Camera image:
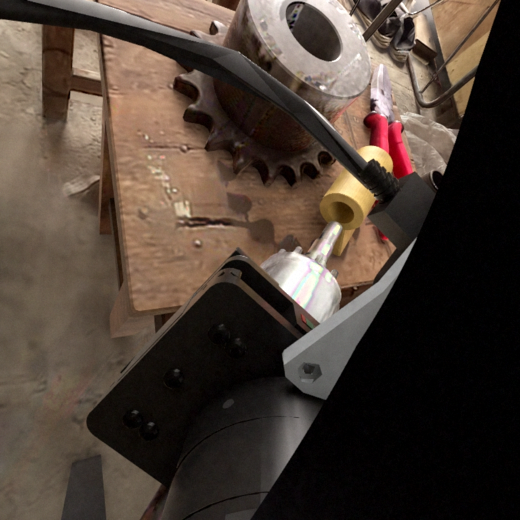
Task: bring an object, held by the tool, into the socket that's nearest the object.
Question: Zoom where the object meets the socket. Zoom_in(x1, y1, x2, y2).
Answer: zoom_in(270, 170, 390, 290)
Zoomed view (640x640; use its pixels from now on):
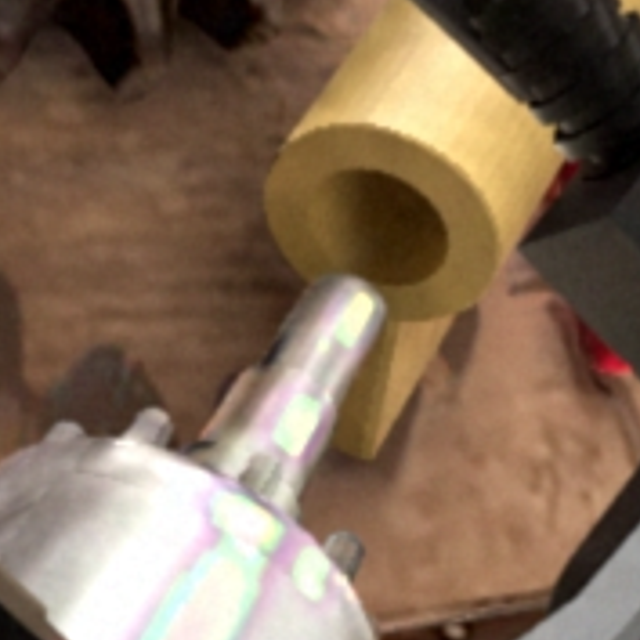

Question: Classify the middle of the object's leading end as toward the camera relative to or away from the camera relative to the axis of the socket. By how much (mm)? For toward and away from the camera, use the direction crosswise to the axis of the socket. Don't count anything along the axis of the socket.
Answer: away, 8.8 mm

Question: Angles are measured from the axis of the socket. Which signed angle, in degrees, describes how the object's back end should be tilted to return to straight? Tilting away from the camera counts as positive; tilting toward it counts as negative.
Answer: +3.3°

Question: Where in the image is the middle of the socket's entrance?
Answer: x=376, y=228

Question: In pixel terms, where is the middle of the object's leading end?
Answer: x=347, y=303

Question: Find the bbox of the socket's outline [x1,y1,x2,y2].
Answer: [307, 168, 449, 286]

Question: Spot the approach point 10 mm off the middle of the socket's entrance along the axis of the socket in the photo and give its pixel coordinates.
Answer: x=345, y=276

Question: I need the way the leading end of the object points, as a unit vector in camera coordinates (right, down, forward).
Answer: [0.50, -0.67, 0.55]

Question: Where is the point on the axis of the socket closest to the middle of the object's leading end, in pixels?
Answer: x=359, y=255

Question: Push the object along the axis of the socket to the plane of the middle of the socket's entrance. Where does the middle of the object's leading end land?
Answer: x=365, y=276
